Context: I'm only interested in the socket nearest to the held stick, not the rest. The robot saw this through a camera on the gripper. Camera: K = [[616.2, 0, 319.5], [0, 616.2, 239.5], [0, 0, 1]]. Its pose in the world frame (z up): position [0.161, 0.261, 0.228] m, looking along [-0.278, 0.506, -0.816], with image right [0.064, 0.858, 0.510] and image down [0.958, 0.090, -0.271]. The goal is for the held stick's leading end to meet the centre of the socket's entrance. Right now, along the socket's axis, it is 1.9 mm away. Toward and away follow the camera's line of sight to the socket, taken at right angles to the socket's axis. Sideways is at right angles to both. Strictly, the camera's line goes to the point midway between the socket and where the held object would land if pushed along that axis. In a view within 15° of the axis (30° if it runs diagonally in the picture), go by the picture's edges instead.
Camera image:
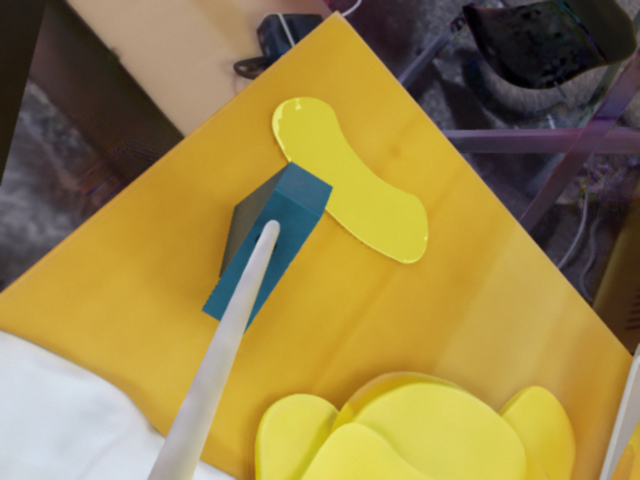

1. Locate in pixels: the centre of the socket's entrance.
(265, 243)
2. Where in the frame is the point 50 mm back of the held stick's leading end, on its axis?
(240, 306)
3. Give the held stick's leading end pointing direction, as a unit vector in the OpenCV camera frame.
[0.10, -0.44, 0.89]
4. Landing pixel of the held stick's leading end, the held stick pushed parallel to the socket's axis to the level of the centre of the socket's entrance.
(275, 222)
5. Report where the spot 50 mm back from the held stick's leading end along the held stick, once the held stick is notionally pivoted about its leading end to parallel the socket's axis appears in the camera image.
(230, 304)
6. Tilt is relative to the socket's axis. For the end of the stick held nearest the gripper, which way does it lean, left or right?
right
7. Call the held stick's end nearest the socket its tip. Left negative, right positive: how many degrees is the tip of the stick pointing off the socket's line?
-3°
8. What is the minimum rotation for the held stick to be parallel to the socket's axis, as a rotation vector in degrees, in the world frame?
[2, 1, -2]
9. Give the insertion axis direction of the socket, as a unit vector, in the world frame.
[-0.65, 0.54, -0.53]
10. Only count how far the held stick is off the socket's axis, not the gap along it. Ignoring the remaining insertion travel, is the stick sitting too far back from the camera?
No.
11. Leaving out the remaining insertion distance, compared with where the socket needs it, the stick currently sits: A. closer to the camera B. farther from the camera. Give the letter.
A
